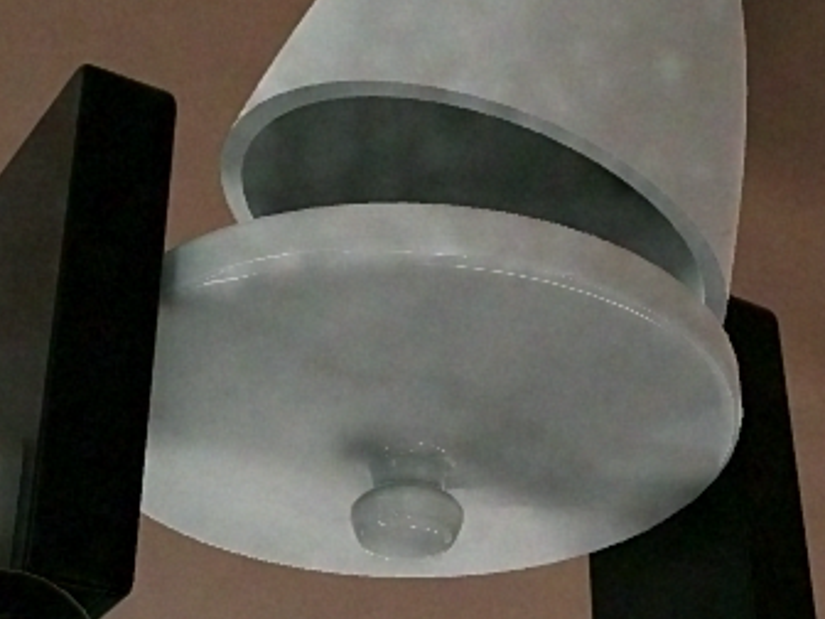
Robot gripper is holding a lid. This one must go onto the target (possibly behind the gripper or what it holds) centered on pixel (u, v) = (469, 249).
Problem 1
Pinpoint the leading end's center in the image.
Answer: (410, 390)
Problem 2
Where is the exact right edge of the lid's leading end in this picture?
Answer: (721, 423)
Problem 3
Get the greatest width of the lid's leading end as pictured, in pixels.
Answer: 663 px
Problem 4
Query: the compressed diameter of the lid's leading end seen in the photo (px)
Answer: 336 px
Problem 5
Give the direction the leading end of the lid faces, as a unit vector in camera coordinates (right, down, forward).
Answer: [-0.02, -0.84, 0.54]
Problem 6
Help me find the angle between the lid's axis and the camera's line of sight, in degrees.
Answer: 60°
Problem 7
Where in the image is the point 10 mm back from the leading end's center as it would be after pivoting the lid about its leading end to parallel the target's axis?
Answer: (368, 503)
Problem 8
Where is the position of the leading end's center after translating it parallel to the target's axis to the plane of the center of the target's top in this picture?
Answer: (462, 245)
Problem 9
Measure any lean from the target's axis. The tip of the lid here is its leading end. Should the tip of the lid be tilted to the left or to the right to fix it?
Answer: The tip should be tilted to the right.
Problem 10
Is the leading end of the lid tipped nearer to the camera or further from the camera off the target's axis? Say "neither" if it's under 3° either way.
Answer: Further
